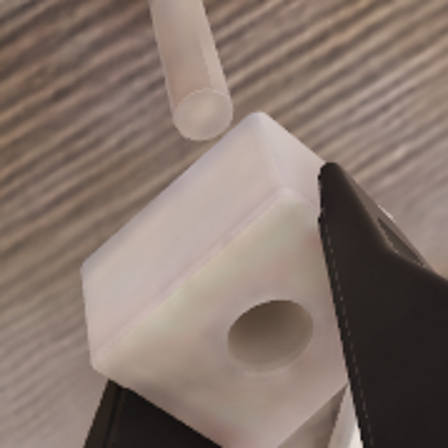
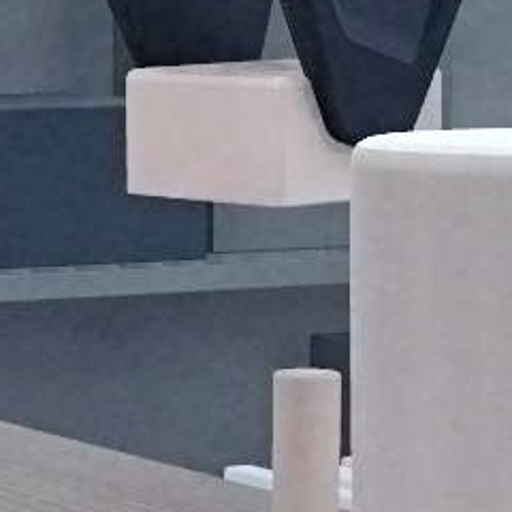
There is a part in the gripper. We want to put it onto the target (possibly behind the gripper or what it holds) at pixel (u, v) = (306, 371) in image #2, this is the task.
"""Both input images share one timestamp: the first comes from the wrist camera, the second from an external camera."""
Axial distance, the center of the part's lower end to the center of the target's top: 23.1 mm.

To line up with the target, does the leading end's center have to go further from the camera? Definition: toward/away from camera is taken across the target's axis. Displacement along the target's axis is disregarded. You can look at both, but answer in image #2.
yes

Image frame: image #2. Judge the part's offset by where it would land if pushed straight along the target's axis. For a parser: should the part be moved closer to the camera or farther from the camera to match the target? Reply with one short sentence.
It should be moved farther from the camera.

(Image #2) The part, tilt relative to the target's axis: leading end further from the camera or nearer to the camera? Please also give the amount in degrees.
further, 1.4°

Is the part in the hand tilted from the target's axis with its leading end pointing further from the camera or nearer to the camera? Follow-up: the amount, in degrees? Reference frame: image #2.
further, 1.4°
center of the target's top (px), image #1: (204, 116)
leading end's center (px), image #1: (242, 242)
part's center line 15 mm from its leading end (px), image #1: (268, 332)
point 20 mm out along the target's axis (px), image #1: (227, 208)
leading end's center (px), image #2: (284, 192)
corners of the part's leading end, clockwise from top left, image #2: (122, 193), (288, 178), (448, 191), (279, 208)
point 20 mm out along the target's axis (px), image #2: (308, 216)
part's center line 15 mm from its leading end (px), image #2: (284, 73)
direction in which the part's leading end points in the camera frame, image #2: [0.02, 0.98, 0.22]
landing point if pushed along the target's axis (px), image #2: (282, 373)
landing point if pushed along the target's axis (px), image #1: (213, 134)
